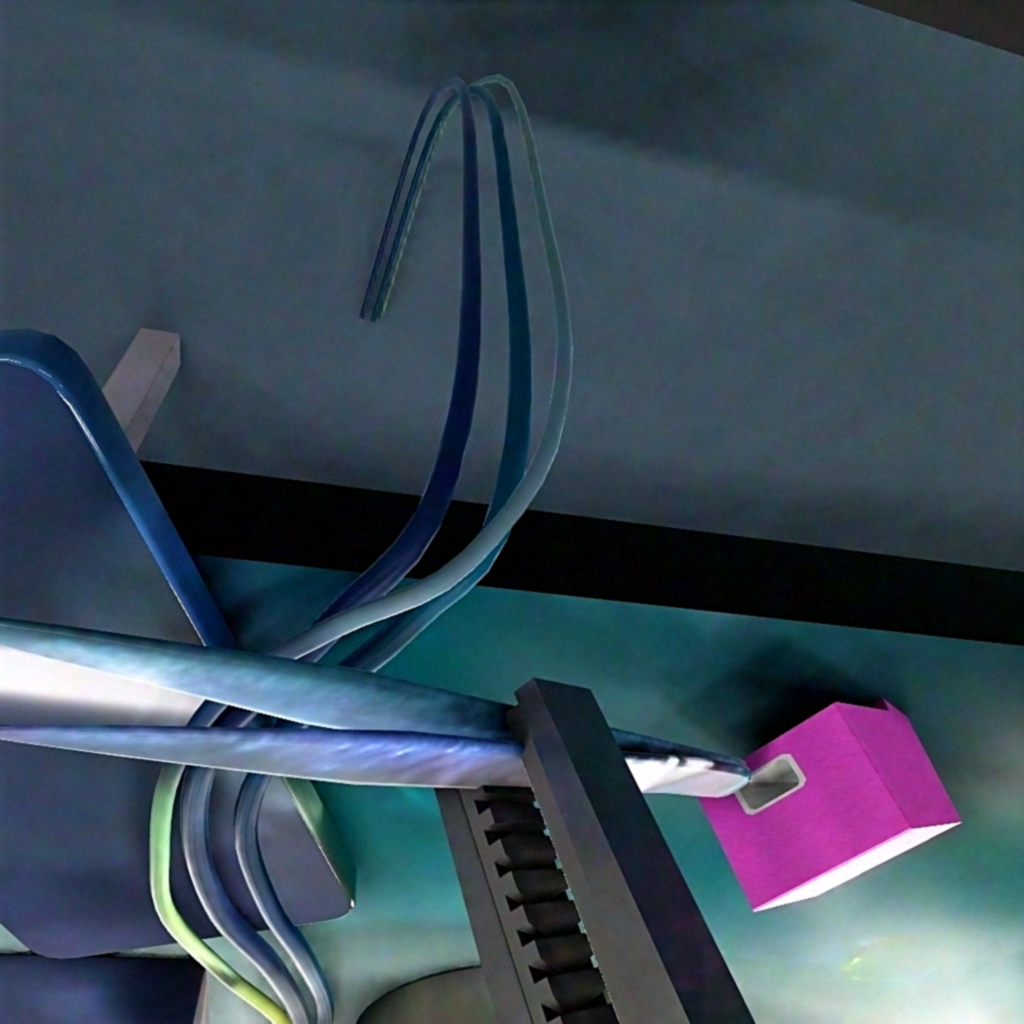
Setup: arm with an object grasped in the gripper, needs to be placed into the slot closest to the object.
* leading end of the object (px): (736, 780)
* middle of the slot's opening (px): (768, 784)
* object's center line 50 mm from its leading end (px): (569, 757)
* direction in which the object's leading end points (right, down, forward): [0.66, 0.28, 0.70]
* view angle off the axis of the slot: 25 degrees
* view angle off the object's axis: 27 degrees
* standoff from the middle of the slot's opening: 4 mm
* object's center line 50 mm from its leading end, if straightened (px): (572, 781)
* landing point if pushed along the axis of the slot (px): (746, 780)
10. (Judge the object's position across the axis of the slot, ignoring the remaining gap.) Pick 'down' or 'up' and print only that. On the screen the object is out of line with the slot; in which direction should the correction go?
down
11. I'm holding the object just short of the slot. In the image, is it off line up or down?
up
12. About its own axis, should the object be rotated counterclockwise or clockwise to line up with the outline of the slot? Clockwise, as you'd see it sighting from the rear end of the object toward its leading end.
clockwise
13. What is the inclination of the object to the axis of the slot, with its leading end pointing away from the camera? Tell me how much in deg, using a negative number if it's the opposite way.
-1
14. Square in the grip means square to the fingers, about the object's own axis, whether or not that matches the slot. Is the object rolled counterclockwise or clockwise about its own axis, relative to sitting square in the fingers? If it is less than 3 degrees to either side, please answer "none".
none
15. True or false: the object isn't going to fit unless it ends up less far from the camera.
True
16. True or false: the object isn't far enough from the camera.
False
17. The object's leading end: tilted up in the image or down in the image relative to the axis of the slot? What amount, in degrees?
down, 4 degrees
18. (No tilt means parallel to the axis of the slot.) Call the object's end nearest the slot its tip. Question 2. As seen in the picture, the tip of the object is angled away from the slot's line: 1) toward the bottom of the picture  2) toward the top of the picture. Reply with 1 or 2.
1
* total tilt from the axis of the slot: 4 degrees
